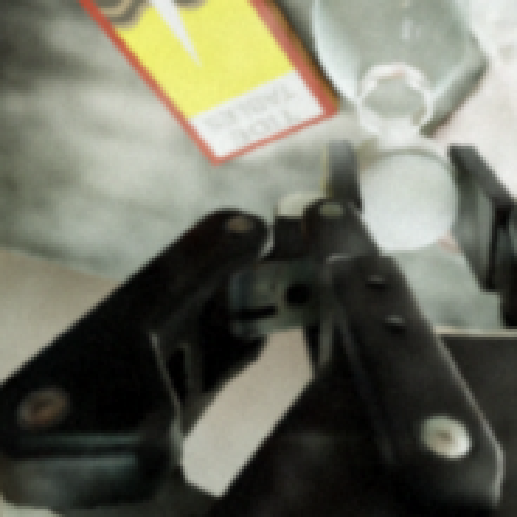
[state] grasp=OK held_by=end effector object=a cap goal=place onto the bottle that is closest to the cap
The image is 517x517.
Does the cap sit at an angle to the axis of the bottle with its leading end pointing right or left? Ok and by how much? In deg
9° left

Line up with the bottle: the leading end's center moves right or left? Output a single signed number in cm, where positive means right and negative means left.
-0.02

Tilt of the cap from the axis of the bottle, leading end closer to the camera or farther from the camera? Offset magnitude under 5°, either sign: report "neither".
Farther

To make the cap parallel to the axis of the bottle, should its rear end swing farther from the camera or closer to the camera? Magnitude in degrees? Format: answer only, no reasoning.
15° farther

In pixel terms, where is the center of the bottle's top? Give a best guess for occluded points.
x=393, y=108

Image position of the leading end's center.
x=396, y=180

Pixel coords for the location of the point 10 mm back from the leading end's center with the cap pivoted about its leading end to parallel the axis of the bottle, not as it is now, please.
x=397, y=206

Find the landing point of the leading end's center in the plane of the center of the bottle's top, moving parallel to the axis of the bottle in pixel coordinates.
x=394, y=109
